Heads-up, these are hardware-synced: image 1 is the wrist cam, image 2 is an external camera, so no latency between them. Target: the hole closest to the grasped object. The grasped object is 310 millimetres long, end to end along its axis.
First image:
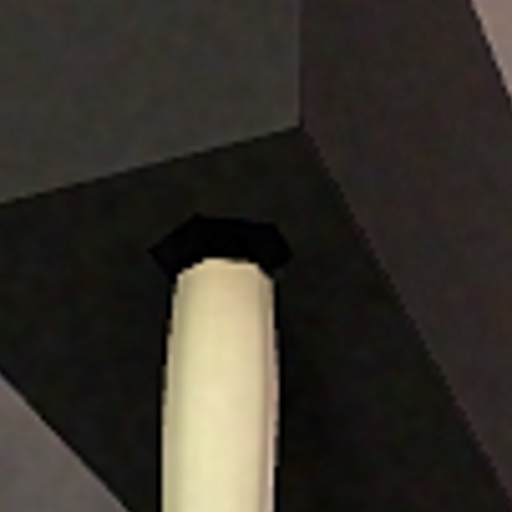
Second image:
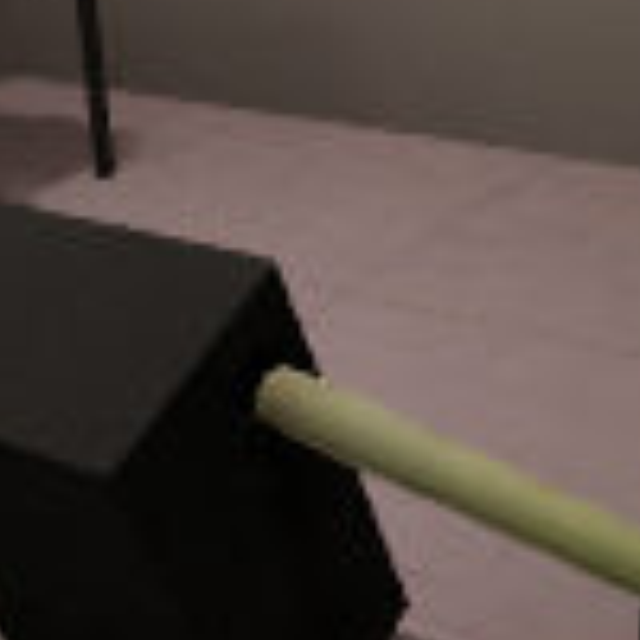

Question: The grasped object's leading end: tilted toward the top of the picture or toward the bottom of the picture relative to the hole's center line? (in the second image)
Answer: Up
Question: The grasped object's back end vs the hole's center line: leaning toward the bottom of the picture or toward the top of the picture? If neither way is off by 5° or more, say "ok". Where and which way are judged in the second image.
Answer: Down
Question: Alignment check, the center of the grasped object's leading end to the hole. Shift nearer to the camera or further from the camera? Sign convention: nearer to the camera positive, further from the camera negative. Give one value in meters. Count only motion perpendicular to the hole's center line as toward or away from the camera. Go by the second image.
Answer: 0.0000
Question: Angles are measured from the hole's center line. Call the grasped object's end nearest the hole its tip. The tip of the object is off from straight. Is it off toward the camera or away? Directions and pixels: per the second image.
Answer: toward
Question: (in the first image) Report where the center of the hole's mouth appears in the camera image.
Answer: (224, 258)
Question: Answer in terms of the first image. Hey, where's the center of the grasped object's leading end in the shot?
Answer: (225, 260)
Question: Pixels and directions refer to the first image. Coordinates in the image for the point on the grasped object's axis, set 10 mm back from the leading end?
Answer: (220, 410)
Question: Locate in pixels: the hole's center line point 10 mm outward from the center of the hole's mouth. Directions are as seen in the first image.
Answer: (219, 393)
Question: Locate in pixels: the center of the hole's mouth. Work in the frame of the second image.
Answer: (259, 387)
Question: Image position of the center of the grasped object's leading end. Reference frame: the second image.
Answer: (261, 386)
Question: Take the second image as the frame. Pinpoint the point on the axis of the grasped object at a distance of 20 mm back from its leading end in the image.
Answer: (427, 464)
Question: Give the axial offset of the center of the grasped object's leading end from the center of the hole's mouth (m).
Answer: 0.0002
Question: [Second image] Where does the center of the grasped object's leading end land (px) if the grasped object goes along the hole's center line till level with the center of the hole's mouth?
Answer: (260, 386)
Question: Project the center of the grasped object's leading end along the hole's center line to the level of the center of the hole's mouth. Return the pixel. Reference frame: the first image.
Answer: (225, 257)
